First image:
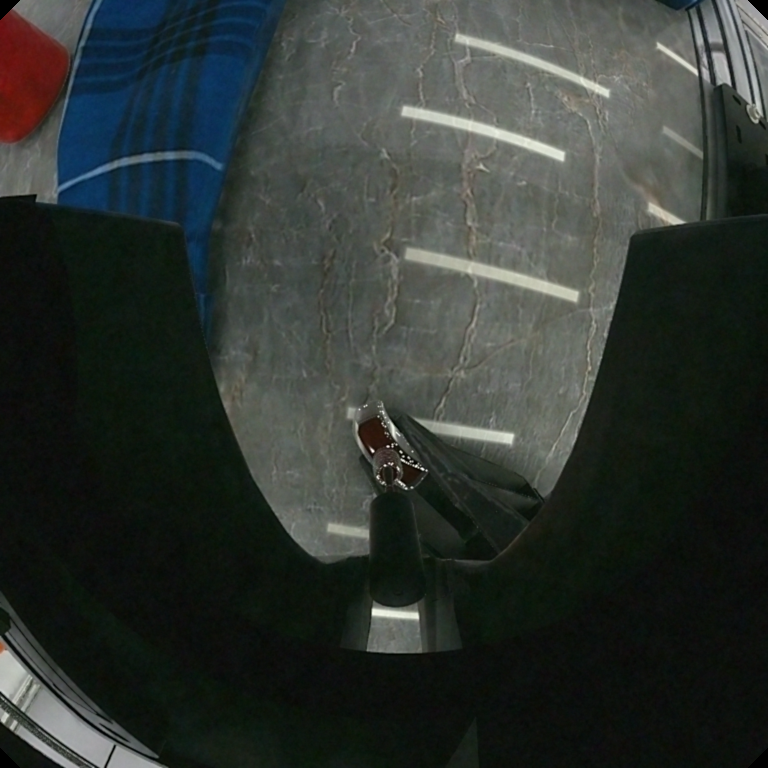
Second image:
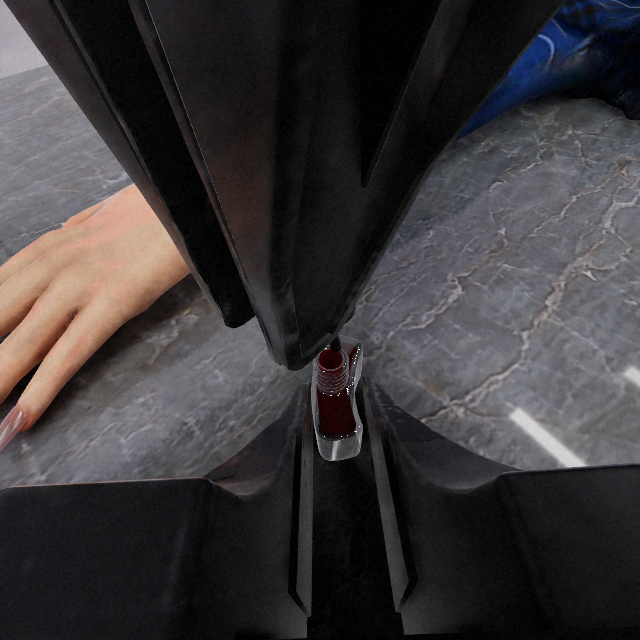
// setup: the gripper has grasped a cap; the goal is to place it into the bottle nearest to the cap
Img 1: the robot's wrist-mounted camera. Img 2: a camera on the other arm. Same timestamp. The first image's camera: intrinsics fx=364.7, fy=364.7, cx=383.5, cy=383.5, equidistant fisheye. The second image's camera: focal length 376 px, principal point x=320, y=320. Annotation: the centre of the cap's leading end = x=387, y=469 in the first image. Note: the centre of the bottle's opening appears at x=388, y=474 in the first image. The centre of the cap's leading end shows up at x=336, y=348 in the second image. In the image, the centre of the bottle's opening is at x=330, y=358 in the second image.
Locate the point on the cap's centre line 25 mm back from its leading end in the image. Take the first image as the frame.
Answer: x=390, y=509
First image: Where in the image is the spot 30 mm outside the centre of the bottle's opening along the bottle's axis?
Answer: x=390, y=517
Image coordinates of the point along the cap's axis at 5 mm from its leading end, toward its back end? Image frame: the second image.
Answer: x=334, y=341
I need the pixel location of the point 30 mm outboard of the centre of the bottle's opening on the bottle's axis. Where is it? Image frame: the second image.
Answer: x=324, y=298
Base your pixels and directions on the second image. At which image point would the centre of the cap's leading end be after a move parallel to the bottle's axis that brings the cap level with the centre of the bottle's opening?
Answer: x=336, y=351
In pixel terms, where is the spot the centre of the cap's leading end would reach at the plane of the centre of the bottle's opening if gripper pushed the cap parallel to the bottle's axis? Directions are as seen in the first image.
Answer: x=387, y=467
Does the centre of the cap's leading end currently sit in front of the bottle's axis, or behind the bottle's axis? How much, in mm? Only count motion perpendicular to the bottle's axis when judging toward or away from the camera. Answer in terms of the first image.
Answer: 3 mm in front
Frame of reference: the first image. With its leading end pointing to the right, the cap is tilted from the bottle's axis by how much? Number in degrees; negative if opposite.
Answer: -1
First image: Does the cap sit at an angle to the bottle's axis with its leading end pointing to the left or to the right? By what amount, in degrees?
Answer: 1° left
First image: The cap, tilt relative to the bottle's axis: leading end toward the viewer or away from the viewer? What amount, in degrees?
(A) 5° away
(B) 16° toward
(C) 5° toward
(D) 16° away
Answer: C
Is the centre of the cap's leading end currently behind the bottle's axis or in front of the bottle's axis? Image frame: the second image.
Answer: behind
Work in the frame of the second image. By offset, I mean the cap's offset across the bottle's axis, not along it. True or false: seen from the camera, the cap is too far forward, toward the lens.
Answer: False
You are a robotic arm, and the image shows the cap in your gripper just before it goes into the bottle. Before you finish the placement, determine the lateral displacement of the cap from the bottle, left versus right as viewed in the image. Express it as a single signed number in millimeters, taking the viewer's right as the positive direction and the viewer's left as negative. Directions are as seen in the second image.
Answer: +2 mm
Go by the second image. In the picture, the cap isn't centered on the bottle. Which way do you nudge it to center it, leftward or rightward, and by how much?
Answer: Leftward, 2 mm
